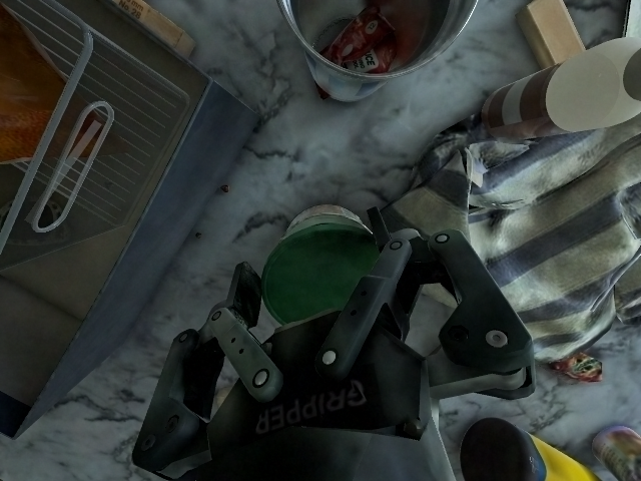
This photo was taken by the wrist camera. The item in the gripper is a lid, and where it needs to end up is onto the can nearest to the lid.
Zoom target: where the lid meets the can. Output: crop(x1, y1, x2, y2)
crop(240, 150, 500, 410)
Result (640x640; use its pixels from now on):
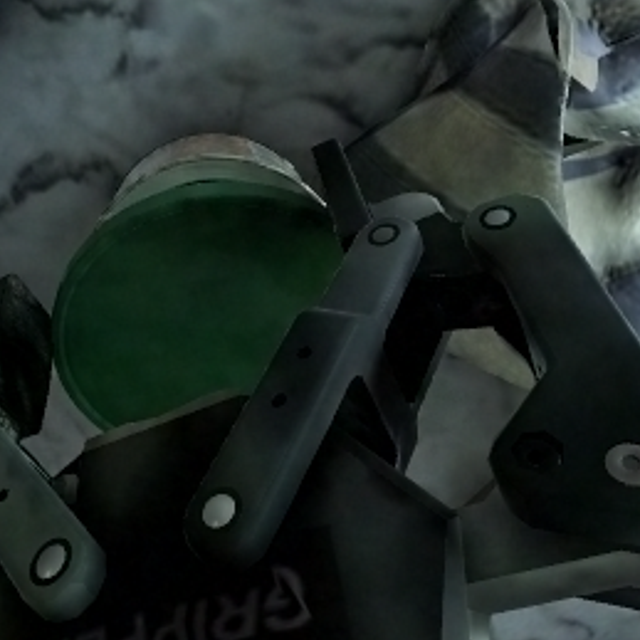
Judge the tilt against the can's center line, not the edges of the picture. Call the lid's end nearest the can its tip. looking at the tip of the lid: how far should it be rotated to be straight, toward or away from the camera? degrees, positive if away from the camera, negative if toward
+17°
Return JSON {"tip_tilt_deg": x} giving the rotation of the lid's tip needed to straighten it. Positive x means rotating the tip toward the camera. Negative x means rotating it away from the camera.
{"tip_tilt_deg": -17}
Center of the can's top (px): (217,292)
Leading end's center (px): (223,330)
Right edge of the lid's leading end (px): (393,315)
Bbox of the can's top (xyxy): [79, 154, 355, 418]
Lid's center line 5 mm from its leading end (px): (224,342)
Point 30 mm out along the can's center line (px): (221,328)
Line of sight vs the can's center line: 19°
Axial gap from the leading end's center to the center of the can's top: 30 mm
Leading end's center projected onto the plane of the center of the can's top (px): (220,294)
